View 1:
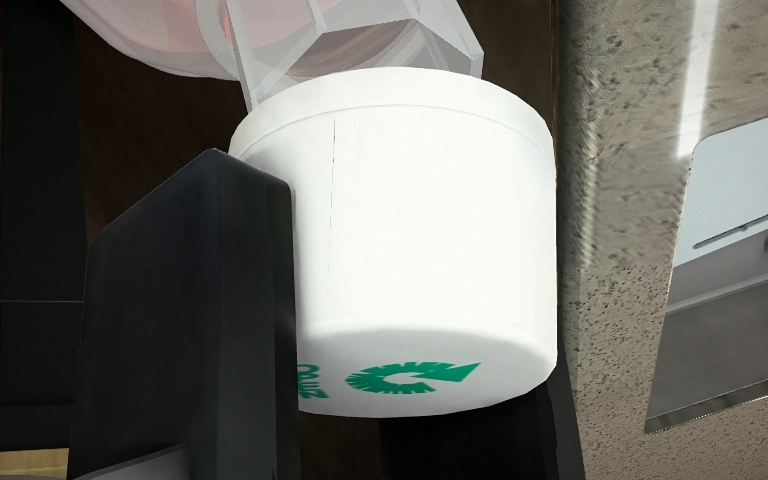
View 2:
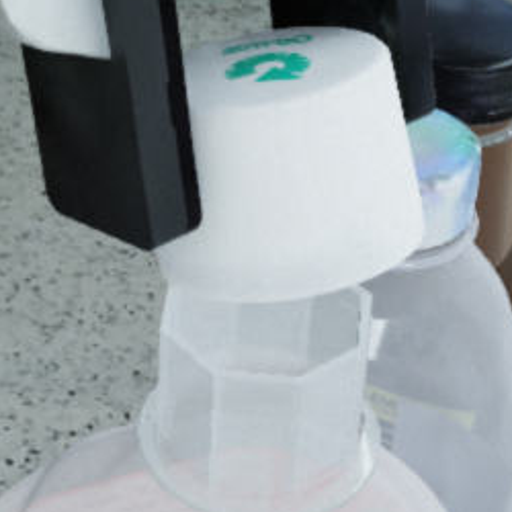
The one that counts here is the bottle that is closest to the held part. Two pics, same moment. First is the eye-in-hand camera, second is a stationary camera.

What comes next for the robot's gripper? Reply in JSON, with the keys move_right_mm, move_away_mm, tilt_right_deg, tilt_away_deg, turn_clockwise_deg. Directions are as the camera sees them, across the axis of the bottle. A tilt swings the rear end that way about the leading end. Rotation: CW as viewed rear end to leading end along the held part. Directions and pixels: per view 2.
{"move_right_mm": -2.3, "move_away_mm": -0.5, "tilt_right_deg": 13, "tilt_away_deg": -14, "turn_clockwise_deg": 0}

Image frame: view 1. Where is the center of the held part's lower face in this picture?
(390, 161)

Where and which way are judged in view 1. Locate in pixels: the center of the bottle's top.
(370, 109)

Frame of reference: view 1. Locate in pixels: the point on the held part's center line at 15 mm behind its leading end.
(393, 297)

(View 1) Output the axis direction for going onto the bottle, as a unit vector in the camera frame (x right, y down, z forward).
[-0.26, -0.75, 0.61]

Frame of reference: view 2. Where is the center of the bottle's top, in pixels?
(267, 311)

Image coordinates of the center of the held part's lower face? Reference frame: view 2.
(291, 245)

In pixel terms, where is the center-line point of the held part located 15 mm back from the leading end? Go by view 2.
(271, 131)

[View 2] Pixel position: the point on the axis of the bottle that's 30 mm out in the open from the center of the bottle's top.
(282, 114)

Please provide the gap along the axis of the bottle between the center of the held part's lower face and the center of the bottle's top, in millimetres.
10.4

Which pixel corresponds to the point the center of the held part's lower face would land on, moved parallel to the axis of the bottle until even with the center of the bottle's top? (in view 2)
(285, 310)

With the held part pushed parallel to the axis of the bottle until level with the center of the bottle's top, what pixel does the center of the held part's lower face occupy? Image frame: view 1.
(365, 95)
